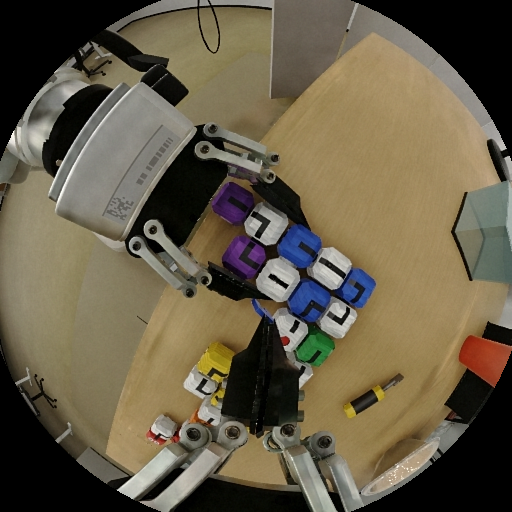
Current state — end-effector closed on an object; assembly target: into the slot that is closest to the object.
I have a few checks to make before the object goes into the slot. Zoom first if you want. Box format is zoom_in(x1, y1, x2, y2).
zoom_in(210, 240, 310, 340)
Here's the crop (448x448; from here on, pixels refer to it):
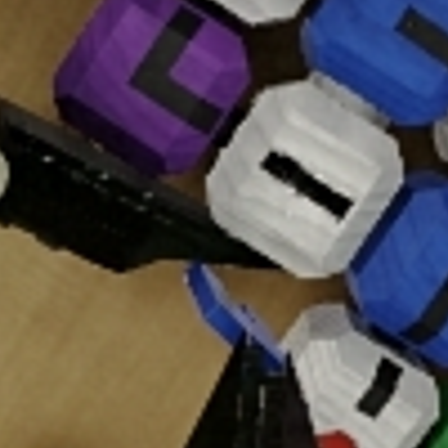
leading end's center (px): [222, 294]
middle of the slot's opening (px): [307, 185]
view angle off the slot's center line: 9°
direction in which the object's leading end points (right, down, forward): [-0.15, -0.08, 0.99]

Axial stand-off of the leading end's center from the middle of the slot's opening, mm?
Hard to tell when looking along the axis: probably 0 to 15 mm. A look from the side would settle it.

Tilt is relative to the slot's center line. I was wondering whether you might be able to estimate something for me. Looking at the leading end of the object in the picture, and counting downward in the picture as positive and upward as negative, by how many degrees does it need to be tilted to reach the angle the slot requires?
+4°

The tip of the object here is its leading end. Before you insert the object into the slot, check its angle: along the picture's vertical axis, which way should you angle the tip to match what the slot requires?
Down

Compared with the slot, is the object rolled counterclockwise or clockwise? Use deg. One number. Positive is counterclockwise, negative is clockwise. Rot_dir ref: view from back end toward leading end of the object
-13

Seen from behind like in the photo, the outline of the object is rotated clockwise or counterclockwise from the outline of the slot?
clockwise

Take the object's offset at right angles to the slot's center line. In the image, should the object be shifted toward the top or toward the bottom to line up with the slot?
Toward the top

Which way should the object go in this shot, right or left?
It should go right.

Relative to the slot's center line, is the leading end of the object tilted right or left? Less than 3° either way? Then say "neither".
left
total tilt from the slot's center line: 11°
